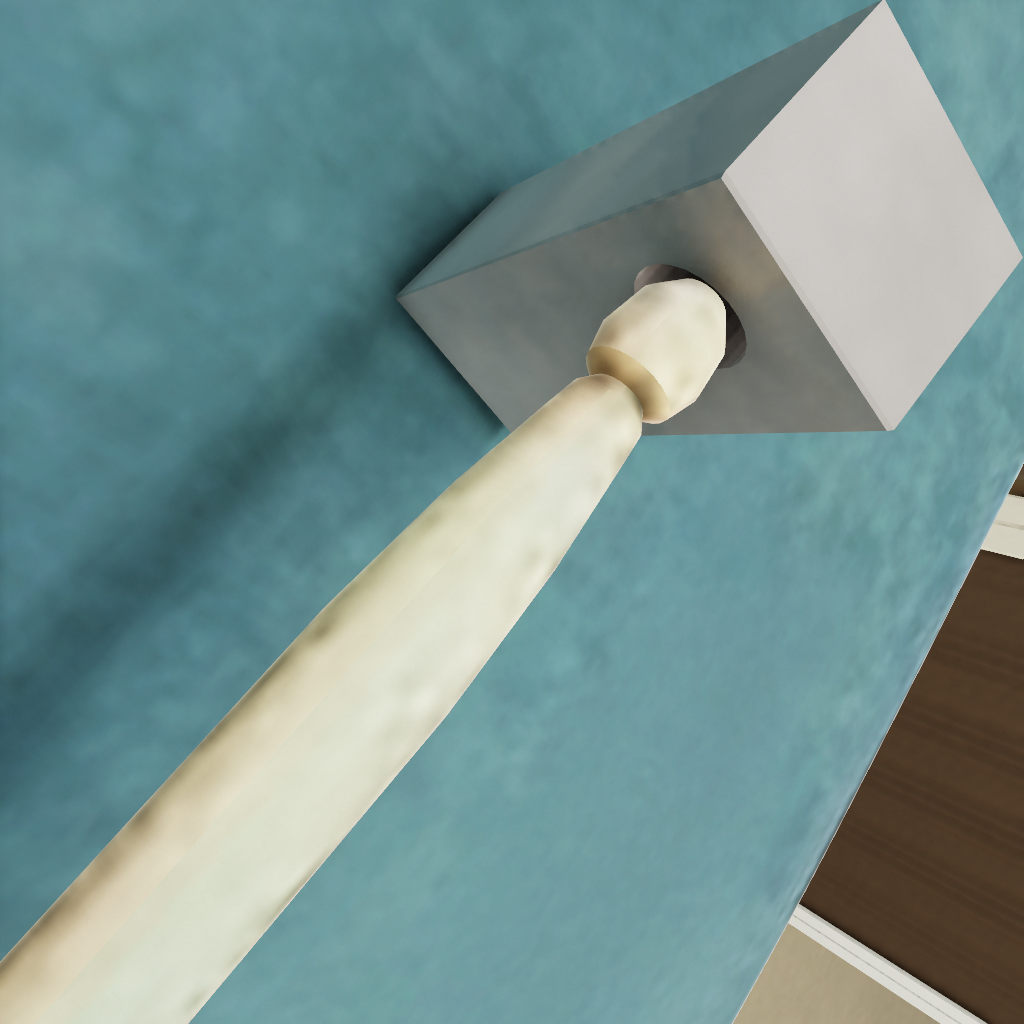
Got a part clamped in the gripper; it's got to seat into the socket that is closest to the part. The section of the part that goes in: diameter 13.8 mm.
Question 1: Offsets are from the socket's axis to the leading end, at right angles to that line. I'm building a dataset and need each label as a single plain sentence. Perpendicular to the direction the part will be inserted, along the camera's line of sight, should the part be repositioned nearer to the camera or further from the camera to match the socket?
It should be repositioned further from the camera.
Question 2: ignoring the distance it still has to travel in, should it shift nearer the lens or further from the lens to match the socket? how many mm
further from the lens, 8.7 mm
